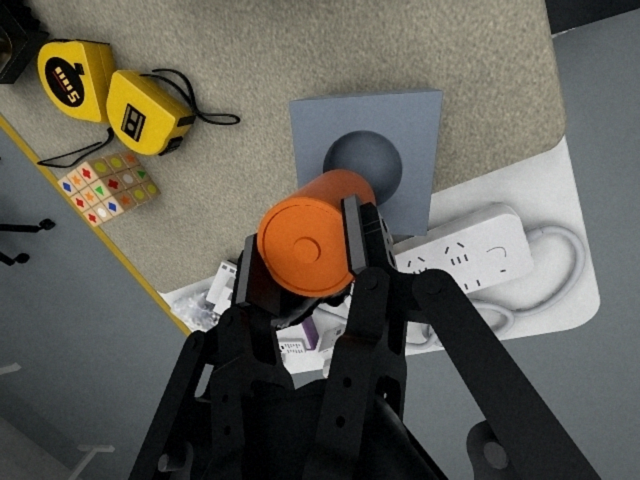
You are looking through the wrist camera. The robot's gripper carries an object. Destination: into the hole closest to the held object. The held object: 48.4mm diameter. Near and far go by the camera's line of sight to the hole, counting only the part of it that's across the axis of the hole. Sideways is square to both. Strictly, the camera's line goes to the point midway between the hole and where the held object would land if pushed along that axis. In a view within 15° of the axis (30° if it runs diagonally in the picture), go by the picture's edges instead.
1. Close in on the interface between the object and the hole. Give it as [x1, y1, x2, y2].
[200, 110, 450, 360]
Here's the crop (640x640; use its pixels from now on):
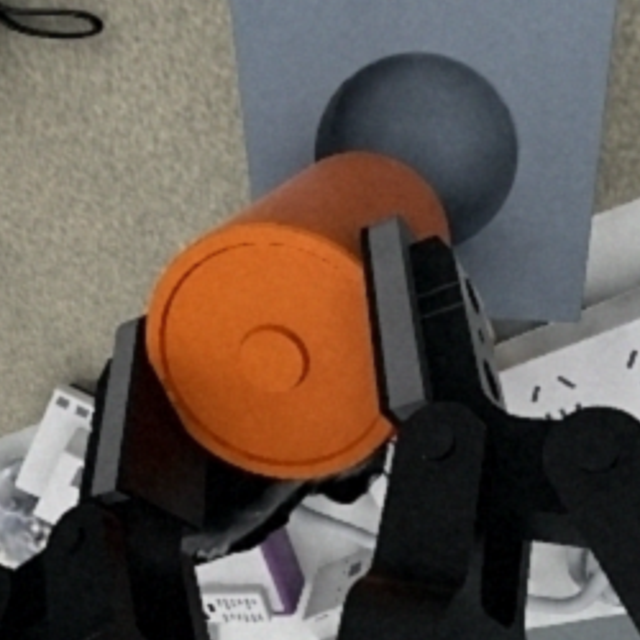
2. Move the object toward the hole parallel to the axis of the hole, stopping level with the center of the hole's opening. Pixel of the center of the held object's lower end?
(363, 234)
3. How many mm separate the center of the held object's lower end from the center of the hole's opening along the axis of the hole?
6 mm
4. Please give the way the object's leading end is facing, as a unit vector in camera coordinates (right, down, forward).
[0.25, -0.37, 0.89]
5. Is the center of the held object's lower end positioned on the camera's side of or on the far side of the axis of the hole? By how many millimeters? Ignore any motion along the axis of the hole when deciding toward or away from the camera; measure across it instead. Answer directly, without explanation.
far side, 25 mm
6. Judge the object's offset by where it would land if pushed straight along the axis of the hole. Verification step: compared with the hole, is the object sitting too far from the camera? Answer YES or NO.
YES
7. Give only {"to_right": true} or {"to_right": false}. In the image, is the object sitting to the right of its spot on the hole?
{"to_right": false}
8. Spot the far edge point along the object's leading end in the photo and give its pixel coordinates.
(325, 315)
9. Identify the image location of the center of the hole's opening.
(412, 159)
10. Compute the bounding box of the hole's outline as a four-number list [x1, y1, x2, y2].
[315, 53, 516, 252]
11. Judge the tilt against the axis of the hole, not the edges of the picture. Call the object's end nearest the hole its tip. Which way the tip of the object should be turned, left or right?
It should be turned to the left.
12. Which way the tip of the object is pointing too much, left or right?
It points too much to the right.
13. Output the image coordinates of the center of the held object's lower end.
(359, 241)
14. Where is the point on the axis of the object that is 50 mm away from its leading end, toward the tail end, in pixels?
(314, 302)
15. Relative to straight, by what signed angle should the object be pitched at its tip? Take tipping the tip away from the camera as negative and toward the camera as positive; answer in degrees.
+6°
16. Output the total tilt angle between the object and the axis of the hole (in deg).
7°
